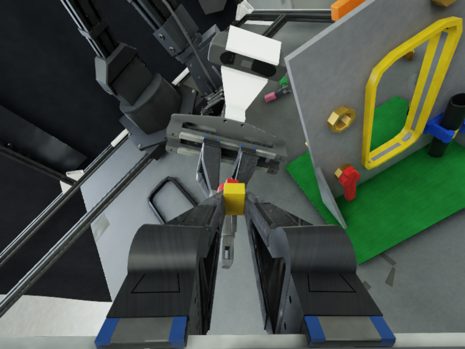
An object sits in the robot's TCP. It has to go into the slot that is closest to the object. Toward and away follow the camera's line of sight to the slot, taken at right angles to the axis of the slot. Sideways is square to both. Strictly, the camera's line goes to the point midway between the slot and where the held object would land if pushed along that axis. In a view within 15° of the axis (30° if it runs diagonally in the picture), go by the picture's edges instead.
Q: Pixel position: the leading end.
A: [234, 230]

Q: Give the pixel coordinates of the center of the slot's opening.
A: [227, 251]

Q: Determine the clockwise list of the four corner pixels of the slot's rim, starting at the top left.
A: [225, 245], [231, 245], [230, 258], [224, 258]

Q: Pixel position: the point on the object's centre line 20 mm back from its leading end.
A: [234, 215]

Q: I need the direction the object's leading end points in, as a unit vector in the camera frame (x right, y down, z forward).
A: [0.00, 0.68, 0.73]

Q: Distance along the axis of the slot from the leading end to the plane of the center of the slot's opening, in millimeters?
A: 16.1 mm

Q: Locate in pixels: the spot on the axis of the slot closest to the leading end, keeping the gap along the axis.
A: [233, 242]

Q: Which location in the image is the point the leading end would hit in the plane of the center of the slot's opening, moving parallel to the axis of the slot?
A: [228, 240]

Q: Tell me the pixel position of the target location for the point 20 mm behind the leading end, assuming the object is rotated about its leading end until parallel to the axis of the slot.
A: [242, 215]

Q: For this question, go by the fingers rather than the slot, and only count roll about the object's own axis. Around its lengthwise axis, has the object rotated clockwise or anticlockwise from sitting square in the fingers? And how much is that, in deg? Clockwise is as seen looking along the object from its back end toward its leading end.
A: Unclear from this view: somewhere between 13° clockwise and 17° anticlockwise. A closer look or another angle would help.

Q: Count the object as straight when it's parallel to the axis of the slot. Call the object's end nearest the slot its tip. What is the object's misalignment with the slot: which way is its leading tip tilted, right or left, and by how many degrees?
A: Right, 13 degrees

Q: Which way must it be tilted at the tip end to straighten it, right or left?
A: left

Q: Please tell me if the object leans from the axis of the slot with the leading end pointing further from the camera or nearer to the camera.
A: Further

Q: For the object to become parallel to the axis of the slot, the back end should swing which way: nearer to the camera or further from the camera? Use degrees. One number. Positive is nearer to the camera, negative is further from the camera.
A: -8

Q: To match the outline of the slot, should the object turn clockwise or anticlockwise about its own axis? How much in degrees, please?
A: Hard to tell from this view: probably between 17° clockwise and 13° anticlockwise. I'd look again from closer, or from another side.

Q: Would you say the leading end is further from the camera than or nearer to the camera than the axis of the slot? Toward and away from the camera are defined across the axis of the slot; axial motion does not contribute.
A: Further

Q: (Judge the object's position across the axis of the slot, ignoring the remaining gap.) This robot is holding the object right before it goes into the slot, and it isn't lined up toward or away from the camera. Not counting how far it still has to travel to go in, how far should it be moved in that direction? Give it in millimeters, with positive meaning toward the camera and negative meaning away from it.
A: +8.5 mm
